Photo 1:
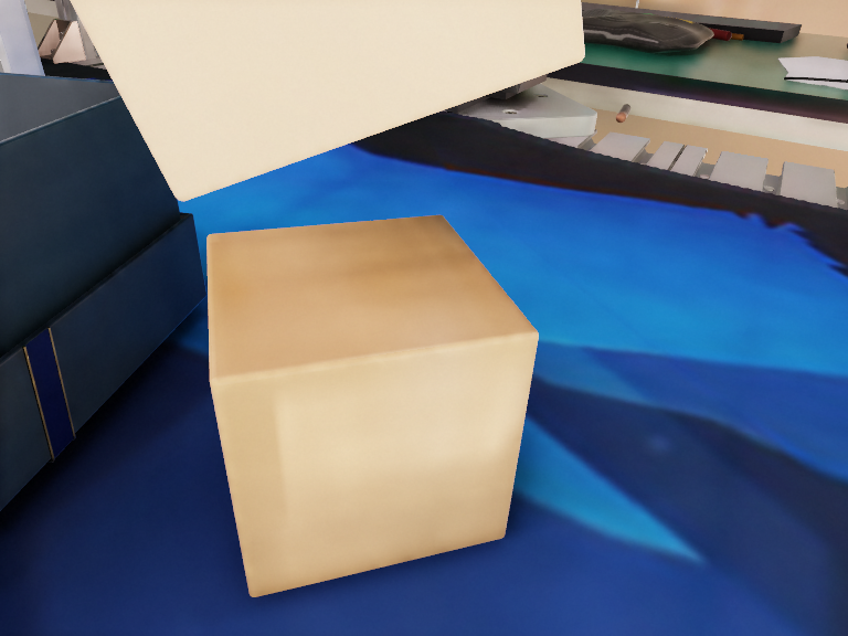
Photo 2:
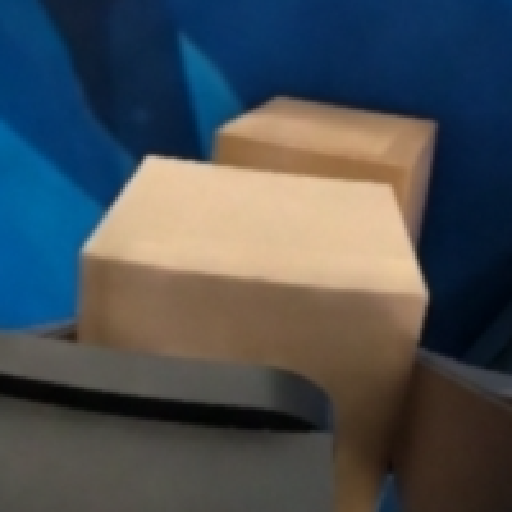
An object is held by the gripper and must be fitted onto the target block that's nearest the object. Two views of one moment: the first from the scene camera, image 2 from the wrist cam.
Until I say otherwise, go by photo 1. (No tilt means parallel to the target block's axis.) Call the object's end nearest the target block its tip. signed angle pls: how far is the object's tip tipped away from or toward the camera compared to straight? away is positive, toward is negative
+3°
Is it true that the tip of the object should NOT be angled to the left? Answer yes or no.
no
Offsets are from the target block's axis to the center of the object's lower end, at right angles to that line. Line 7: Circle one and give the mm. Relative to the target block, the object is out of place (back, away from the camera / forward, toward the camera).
Forward, toward the camera, 3.6 mm
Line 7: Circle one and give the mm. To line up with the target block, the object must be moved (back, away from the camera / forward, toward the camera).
Back, away from the camera, 3.6 mm
